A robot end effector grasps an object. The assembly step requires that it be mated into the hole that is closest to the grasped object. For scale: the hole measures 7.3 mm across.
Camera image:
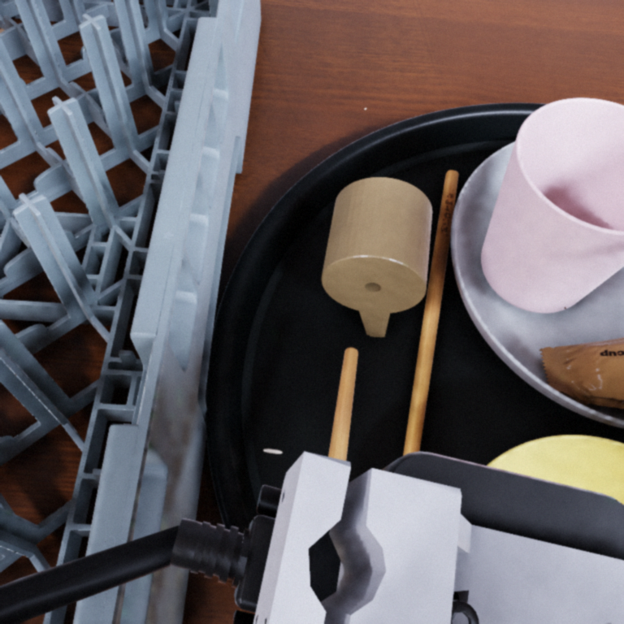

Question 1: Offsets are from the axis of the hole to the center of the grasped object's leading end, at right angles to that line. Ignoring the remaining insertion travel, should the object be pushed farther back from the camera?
Yes.
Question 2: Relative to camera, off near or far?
Near
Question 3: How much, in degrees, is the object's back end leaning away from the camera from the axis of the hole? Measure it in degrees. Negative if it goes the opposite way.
-7
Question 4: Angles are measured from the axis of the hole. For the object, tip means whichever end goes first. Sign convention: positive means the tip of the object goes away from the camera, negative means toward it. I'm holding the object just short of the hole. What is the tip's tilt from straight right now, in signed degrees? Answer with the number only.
7
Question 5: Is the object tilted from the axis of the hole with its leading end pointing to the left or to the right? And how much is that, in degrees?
Left, 1°
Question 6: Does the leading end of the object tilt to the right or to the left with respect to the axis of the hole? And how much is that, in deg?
Left, 1°
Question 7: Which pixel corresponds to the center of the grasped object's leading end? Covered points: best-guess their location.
[351, 350]
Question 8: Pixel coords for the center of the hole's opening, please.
[372, 287]
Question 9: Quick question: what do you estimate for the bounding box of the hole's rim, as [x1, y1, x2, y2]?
[364, 282, 381, 291]
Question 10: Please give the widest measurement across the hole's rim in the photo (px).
17 px
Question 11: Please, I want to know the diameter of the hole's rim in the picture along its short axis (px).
9 px
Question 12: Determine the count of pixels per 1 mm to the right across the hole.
2.3
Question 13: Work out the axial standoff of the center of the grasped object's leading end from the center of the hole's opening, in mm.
33.0 mm
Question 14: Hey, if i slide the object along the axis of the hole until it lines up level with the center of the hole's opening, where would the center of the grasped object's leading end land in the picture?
[361, 282]
